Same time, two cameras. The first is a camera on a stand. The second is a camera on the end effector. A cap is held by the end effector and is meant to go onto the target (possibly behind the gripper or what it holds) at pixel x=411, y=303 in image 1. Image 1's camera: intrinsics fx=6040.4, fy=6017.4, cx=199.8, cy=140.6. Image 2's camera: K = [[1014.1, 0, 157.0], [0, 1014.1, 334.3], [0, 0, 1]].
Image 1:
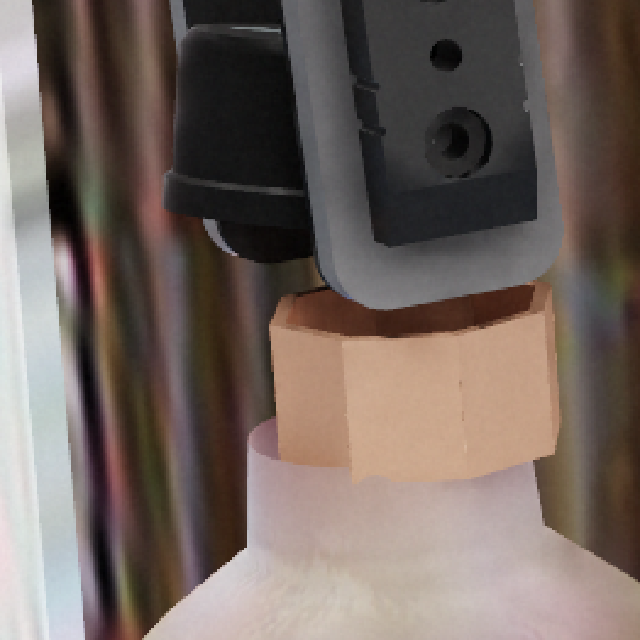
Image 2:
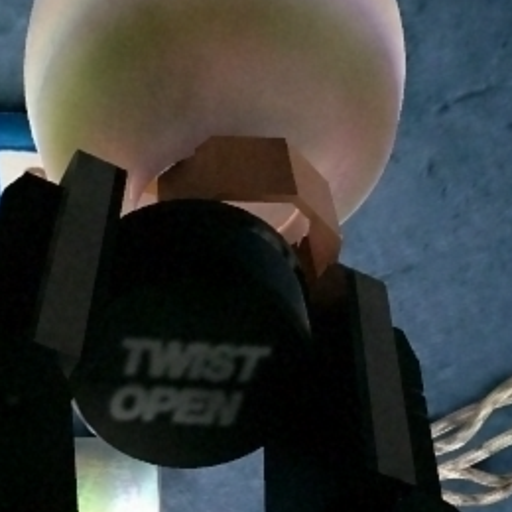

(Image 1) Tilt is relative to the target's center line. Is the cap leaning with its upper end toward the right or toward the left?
Its upper end is leaning toward the right.
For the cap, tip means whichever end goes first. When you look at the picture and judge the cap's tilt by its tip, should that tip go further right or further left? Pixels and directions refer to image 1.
The tip should go further right.
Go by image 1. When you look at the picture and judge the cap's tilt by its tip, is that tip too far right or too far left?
The tip is too far left.
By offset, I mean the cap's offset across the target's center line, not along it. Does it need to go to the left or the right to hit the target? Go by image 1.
right
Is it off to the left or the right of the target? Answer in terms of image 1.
left
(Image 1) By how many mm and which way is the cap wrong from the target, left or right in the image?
6.5 mm left
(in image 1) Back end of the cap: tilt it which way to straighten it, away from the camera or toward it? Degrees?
Toward the camera, 8.1°
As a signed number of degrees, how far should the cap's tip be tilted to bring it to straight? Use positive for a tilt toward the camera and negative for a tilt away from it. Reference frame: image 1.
-8.1°
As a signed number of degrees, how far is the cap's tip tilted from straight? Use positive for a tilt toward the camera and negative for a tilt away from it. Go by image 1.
+8.1°
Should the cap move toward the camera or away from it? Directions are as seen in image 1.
toward
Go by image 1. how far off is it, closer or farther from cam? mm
farther, 6.3 mm
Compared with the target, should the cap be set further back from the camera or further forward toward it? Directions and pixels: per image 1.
Further forward
